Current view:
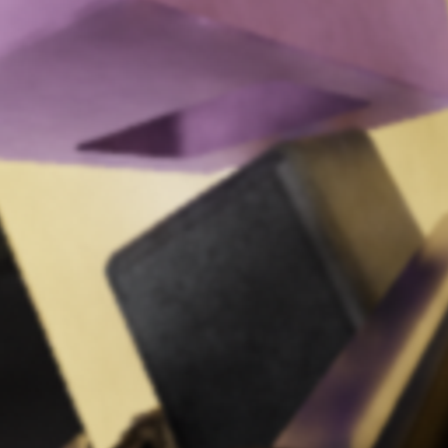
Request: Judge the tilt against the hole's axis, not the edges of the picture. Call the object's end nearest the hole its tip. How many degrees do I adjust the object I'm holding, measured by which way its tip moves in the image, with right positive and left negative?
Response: 19°

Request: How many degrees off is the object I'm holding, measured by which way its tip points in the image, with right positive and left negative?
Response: -19°

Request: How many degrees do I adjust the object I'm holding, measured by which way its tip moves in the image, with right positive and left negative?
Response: 19°
